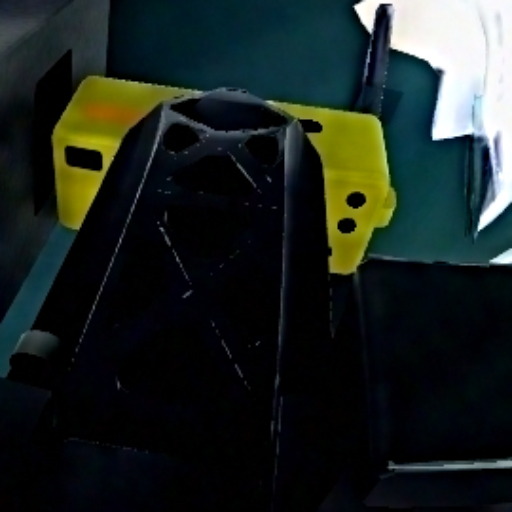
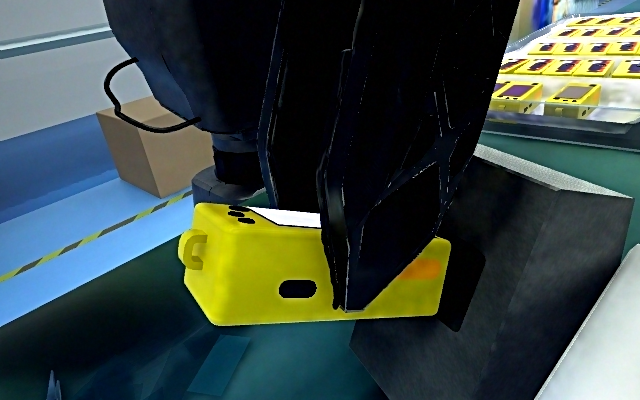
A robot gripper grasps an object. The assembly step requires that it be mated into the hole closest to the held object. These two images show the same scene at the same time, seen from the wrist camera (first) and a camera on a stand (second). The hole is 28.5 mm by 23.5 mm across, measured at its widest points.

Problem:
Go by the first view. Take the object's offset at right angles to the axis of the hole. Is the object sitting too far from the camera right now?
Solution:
Yes
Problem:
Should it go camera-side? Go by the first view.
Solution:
Yes.
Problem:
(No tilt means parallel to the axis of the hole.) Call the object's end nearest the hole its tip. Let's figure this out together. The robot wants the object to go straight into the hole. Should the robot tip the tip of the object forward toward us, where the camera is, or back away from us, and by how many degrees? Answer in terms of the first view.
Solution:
Forward toward us, 2 degrees.
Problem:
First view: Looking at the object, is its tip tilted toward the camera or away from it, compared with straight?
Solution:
away
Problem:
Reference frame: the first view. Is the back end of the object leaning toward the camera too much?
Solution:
Yes
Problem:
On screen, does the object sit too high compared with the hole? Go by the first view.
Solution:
No
